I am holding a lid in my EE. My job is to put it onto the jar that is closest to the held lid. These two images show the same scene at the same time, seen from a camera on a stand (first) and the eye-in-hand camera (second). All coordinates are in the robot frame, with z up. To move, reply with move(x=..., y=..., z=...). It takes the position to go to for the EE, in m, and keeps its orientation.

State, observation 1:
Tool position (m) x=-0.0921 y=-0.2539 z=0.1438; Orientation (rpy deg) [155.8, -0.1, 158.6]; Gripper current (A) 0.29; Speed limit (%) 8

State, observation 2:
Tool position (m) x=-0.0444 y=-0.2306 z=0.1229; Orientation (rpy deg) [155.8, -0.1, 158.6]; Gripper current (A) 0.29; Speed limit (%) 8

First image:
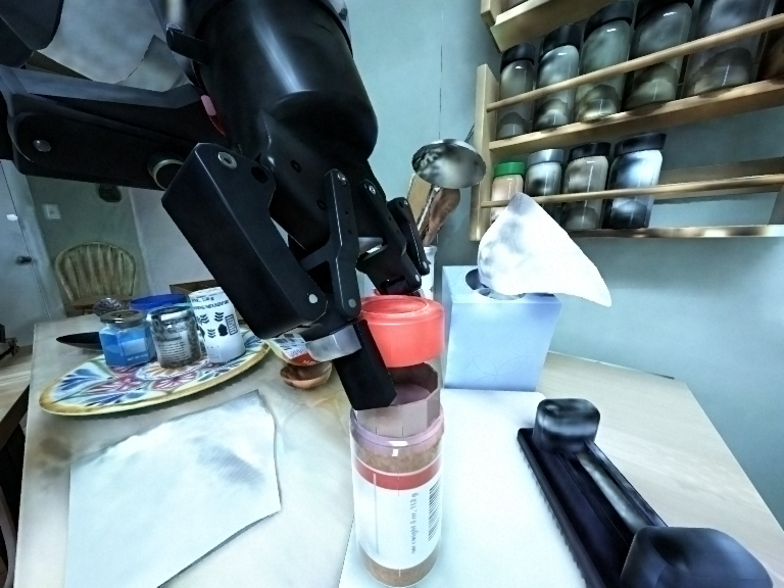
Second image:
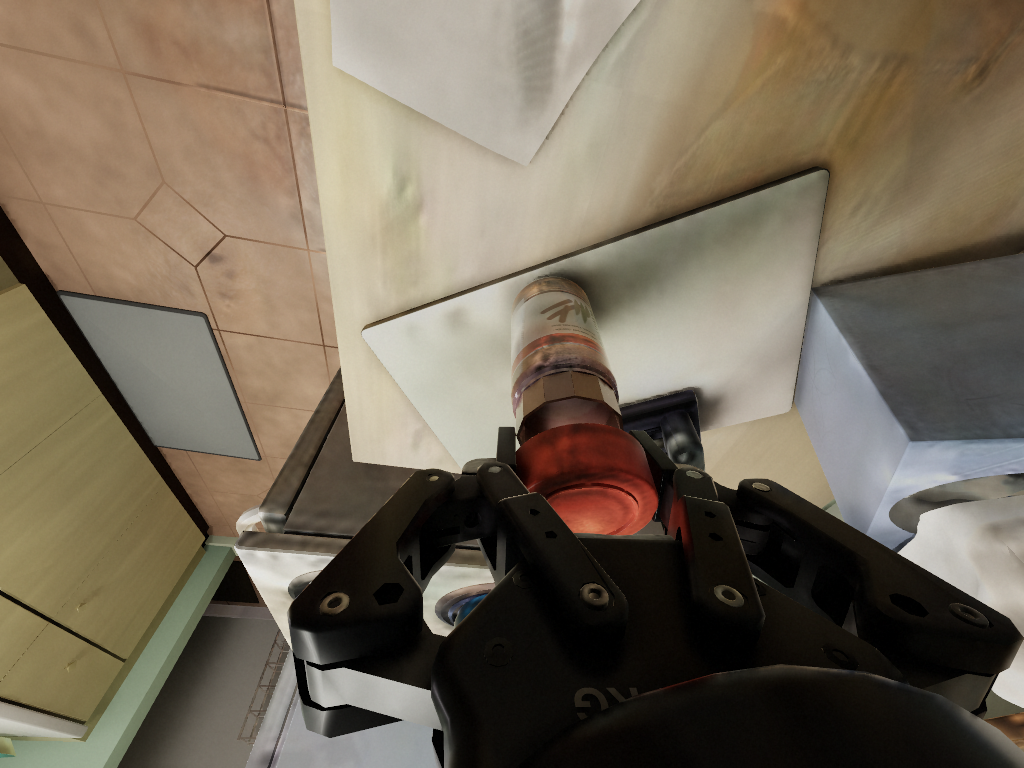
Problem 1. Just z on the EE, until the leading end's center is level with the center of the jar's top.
move(x=-0.0444, y=-0.2306, z=0.1021)

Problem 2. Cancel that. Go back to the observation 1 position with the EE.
move(x=-0.0921, y=-0.2539, z=0.1438)

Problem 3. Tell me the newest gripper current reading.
0.29 A

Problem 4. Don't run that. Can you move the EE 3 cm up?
move(x=-0.0444, y=-0.2306, z=0.1529)
